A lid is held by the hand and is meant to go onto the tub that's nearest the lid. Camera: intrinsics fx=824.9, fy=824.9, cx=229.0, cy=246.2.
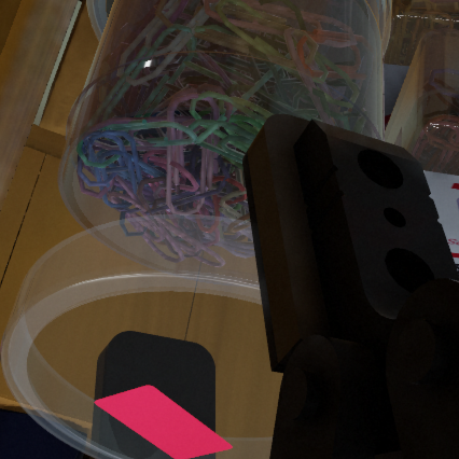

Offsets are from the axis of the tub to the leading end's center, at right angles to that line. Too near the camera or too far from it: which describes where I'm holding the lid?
Too near the camera.

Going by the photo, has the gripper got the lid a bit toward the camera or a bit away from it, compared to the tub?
A bit toward the camera, 6.5 mm.

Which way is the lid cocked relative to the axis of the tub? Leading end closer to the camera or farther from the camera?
farther

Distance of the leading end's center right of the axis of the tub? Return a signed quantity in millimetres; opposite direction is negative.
2.4

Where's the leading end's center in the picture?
(210, 346)

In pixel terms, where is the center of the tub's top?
(217, 212)

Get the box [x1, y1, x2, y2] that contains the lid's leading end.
[18, 213, 409, 440]

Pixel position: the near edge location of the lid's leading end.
(233, 216)

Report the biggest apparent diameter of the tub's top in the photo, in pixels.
297

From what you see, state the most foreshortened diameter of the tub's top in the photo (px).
157

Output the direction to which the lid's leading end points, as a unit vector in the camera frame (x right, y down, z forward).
[0.11, -0.75, 0.65]

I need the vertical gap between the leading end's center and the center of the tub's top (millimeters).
28.3

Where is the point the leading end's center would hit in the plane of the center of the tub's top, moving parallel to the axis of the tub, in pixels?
(233, 195)
